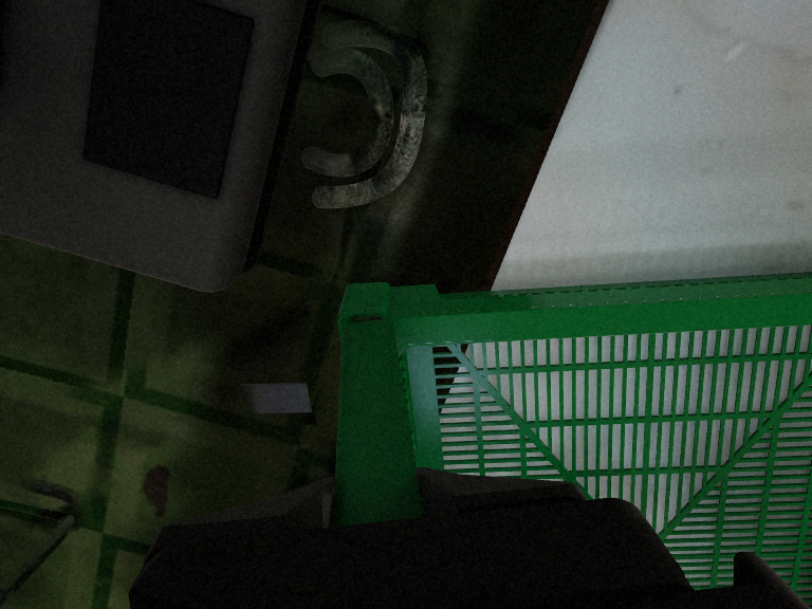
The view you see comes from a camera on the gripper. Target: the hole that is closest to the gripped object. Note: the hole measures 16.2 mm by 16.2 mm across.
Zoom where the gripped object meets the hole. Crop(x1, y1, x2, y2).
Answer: crop(270, 270, 480, 480)
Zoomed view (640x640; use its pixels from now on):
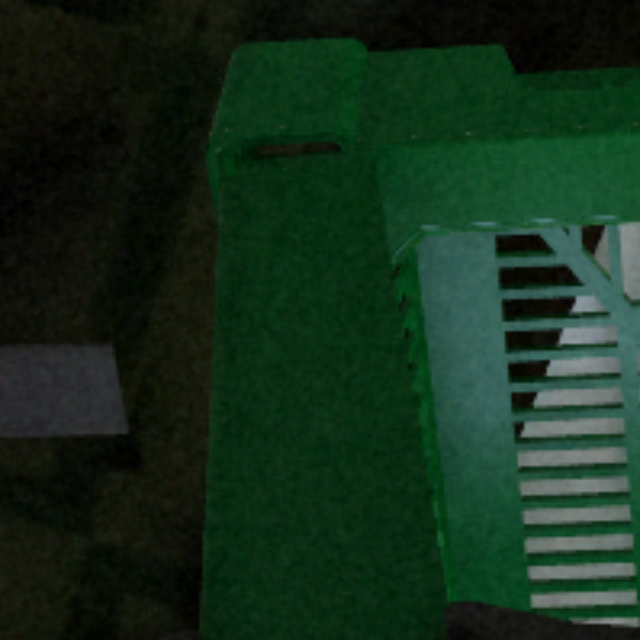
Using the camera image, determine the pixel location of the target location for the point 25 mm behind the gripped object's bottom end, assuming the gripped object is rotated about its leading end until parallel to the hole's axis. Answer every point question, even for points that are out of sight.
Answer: x=280, y=326
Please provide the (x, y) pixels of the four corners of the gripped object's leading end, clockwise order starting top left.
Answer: x=234, y=160, x=358, y=150, x=367, y=268, x=244, y=278
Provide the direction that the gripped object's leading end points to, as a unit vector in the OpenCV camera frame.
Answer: [-0.06, -0.25, 0.97]
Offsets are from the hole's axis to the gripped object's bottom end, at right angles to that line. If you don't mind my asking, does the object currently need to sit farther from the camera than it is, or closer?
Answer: farther
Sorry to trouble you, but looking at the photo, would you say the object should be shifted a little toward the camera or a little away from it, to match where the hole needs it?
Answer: away
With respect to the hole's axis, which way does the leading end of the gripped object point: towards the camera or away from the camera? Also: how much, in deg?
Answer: 16° away
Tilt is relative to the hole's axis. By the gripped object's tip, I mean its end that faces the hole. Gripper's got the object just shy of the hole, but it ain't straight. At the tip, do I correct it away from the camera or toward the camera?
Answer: Toward
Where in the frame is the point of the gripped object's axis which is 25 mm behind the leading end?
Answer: x=304, y=278
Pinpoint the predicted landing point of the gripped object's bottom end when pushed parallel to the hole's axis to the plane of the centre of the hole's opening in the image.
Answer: x=304, y=195
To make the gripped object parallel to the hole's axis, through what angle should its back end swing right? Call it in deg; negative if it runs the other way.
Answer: -4
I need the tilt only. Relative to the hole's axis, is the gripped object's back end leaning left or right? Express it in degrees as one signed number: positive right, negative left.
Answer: 4
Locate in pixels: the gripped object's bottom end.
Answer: x=301, y=215
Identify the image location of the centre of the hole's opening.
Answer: x=286, y=199
